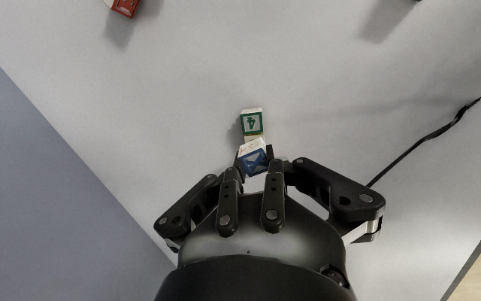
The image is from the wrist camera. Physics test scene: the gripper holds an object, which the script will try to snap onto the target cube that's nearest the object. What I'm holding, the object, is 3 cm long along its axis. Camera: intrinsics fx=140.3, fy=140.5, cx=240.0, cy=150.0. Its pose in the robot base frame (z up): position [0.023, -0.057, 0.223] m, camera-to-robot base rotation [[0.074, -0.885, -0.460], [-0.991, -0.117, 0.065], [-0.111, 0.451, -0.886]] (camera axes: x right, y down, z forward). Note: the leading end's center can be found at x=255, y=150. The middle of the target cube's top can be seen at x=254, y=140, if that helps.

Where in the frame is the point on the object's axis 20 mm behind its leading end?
x=255, y=158

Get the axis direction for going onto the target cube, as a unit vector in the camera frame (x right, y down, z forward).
[0.11, -0.45, 0.89]

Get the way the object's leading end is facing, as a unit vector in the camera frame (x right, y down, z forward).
[0.10, -0.46, 0.88]

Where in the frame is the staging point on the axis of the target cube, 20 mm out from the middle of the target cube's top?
x=253, y=146

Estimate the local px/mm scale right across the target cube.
0.7

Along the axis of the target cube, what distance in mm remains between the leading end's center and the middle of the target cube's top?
Can't tell exactly at this size: probably 28 to 50 mm. A closer look would settle it.

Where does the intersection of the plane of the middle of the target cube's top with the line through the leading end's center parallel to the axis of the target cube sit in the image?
x=255, y=140

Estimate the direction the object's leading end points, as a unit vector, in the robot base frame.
[0.01, 0.01, -1.00]

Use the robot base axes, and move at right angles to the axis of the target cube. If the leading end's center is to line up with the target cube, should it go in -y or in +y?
+y

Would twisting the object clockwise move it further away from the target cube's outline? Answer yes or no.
No

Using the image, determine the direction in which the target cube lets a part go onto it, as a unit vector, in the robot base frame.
[0.00, 0.00, -1.00]

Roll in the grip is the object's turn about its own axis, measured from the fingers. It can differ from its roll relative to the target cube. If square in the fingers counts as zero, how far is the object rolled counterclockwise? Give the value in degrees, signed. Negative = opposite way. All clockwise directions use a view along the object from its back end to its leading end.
+13

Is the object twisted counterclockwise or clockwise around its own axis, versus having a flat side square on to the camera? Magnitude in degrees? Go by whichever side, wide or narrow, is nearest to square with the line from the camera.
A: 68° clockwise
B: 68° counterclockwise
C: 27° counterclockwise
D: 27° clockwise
C

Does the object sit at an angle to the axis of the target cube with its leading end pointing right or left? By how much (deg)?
1° left

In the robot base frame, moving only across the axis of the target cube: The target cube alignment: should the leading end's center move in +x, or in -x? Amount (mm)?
0 mm

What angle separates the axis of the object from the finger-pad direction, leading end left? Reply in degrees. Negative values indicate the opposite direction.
0

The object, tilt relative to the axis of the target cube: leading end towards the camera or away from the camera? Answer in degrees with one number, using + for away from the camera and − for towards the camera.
-1
